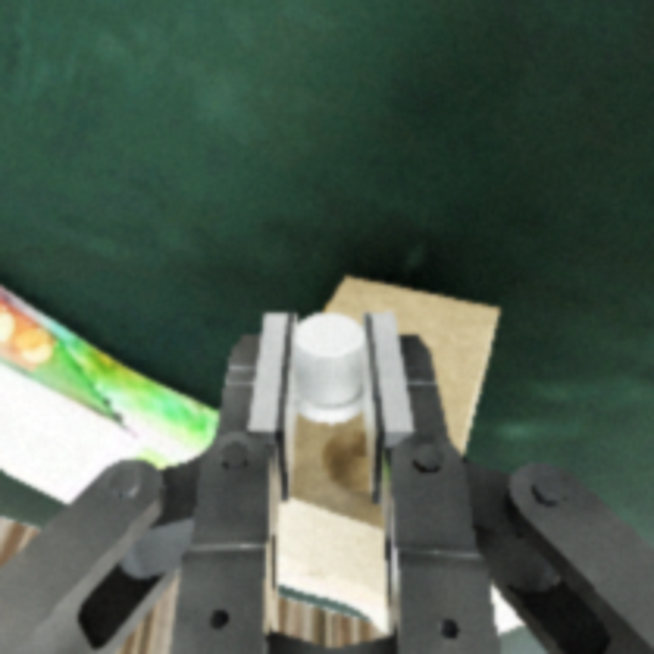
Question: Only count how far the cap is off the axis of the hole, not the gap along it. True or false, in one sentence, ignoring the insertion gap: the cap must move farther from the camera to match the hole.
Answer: True, it must move farther from the camera.
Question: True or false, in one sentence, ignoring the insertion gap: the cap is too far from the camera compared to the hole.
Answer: False, it is not too far from the camera.
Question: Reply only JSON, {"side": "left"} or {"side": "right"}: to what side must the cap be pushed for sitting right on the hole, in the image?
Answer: {"side": "right"}
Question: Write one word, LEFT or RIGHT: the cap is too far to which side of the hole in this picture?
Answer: LEFT
